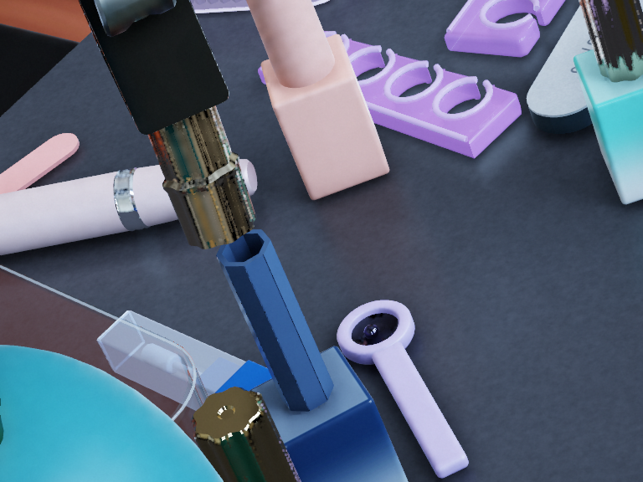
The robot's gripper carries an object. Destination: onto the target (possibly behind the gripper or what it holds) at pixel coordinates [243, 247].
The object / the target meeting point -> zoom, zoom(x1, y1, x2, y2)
zoom(50, 80, 310, 340)
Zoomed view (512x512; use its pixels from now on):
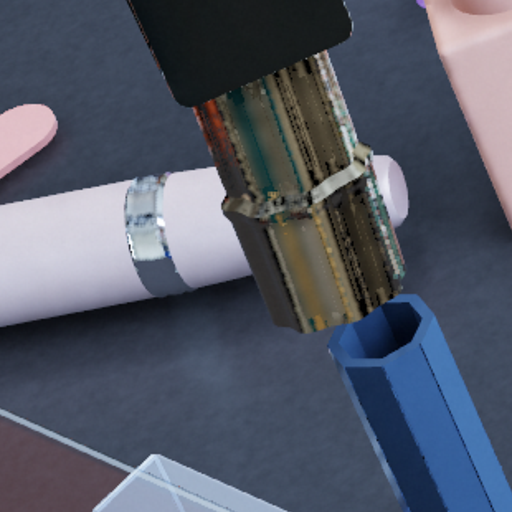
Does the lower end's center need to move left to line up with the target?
no
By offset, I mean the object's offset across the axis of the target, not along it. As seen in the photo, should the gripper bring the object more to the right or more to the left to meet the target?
It should bring it more to the right.
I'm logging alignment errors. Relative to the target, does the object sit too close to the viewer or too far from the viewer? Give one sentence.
It sits too close to the viewer.
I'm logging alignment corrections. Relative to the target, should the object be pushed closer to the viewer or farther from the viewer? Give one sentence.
It should be pushed farther from the viewer.
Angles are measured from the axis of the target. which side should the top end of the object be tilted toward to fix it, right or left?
left
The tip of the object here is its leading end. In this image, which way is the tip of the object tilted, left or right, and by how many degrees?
Left, 4 degrees
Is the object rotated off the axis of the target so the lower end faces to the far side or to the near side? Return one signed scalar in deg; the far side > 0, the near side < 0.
-12
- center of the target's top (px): (380, 330)
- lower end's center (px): (339, 295)
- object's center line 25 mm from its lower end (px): (270, 108)
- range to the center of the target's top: 53.6 cm
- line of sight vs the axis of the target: 53 degrees
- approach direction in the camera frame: [0.31, 0.73, 0.61]
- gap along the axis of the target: 0.97 cm
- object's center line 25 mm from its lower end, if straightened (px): (266, 134)
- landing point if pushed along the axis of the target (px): (367, 356)
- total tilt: 13 degrees
